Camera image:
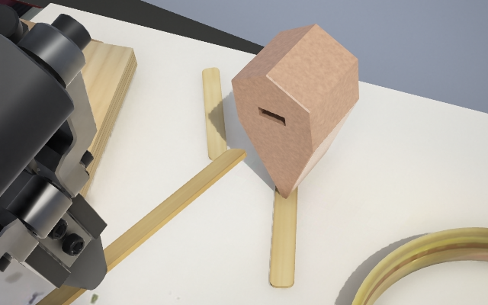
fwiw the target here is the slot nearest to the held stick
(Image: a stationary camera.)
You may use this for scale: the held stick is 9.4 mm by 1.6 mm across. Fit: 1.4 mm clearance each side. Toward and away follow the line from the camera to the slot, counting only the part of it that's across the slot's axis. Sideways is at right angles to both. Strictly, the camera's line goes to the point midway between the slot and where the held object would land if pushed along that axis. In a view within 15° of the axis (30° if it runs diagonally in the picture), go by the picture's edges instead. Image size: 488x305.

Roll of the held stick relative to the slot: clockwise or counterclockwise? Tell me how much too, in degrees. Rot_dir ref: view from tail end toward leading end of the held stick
counterclockwise, 20°
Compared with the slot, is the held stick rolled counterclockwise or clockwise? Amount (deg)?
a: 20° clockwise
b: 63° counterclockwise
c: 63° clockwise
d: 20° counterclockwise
d
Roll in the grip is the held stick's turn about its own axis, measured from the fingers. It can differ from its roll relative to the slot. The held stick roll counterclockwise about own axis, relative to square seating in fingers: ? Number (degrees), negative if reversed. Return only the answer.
24
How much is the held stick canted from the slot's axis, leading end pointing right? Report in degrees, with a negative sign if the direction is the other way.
6
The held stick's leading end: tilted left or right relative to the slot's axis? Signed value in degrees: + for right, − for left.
6
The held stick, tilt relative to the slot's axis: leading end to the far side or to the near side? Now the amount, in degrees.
far side, 8°
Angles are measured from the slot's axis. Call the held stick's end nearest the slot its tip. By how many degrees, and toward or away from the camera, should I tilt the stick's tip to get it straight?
8 degrees, toward the camera.
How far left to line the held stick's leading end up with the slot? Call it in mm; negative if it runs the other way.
-0.2
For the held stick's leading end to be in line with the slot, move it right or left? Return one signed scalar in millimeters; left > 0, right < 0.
-0.2
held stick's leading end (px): (239, 150)
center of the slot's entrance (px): (271, 116)
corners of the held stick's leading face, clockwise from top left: (230, 147), (247, 149), (249, 153), (231, 151)
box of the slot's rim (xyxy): [258, 106, 285, 126]
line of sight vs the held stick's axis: 53°
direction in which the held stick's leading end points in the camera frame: [0.61, -0.51, 0.61]
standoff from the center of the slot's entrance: 20.0 mm
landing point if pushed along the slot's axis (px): (271, 116)
